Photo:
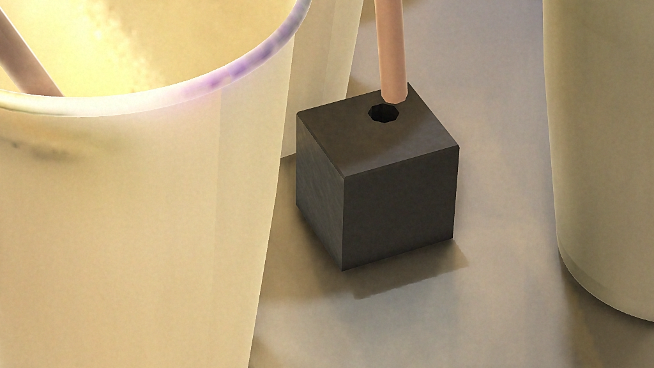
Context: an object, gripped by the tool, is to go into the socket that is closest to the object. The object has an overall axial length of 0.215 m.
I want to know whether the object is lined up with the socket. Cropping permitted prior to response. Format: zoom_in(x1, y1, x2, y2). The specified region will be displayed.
zoom_in(310, 0, 520, 210)
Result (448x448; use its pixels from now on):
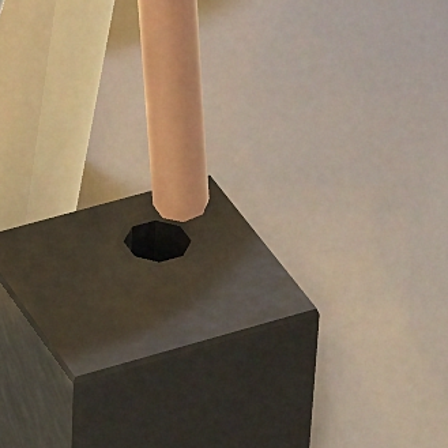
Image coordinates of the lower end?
(181, 203)
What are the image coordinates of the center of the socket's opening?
(157, 241)
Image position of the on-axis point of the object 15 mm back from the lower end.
(174, 98)
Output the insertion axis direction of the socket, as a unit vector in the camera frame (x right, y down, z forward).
[-0.02, 0.76, 0.64]
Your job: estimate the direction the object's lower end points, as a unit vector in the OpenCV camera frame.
[0.07, 0.67, 0.74]
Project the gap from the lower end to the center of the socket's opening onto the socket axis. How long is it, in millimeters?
10.0 mm
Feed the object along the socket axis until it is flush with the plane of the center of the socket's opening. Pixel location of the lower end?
(177, 280)
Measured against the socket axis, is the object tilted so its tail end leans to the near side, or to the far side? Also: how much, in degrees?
8° to the near side
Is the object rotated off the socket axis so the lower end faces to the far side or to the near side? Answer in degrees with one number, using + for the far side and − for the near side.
8
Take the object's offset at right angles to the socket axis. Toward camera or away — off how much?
6.4 mm toward the camera.
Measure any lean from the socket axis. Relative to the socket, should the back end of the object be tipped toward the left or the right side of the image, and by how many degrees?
Toward the right side, 5 degrees
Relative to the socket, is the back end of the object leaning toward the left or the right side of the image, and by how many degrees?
Toward the left side, 5 degrees
